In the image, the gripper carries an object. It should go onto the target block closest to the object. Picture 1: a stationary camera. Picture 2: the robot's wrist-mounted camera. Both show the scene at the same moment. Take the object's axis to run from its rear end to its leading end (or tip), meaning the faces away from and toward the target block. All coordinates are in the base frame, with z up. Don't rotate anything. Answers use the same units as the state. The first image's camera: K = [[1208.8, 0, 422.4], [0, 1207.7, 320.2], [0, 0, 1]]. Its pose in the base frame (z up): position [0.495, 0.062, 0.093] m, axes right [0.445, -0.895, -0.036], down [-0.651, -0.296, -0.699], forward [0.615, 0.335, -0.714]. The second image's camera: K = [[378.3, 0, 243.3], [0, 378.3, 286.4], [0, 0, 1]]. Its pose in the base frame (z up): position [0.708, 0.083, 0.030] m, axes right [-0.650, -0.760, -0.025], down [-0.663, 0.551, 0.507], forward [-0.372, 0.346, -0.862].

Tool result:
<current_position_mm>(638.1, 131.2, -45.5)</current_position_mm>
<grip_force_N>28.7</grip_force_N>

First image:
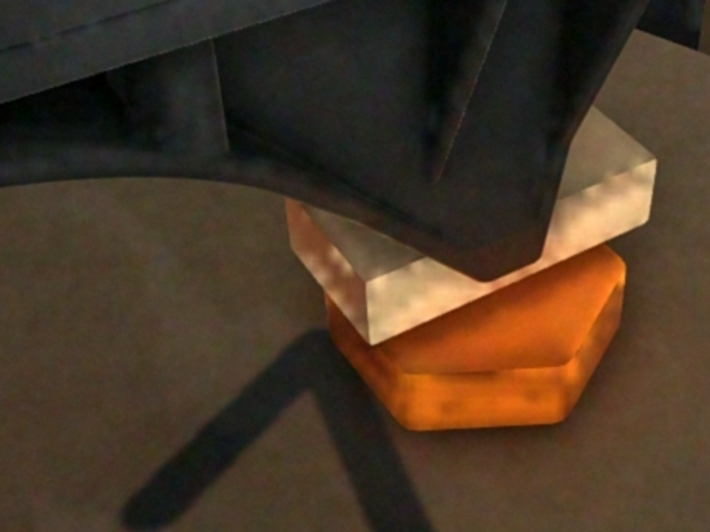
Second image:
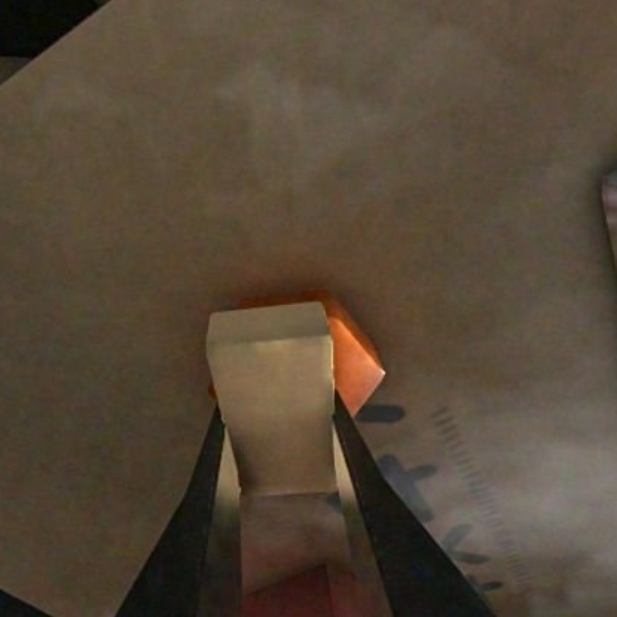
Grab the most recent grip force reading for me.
28.7 N

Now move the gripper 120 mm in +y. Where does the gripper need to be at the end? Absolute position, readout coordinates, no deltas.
(638.1, 251.2, -45.5)
